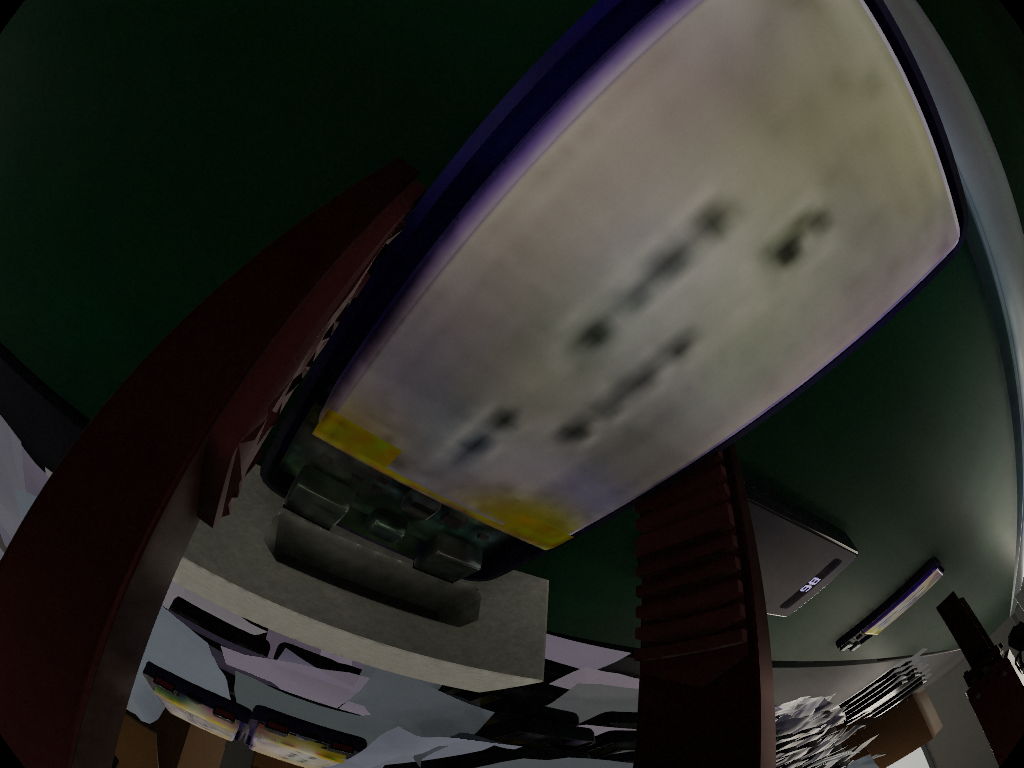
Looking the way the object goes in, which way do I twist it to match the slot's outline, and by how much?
Clockwise, 2°

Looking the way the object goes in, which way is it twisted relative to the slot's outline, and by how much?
Counterclockwise, 2°

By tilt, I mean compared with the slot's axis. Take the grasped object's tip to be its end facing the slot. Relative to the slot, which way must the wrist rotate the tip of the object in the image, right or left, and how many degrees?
Right, 10 degrees

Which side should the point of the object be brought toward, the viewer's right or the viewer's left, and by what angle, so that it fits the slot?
The viewer's right, 10°

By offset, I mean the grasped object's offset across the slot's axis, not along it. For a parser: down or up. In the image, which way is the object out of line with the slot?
up

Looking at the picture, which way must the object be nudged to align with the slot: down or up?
Down

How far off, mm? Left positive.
5.5 mm

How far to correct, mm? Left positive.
-5.5 mm

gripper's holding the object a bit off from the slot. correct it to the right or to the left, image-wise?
to the right
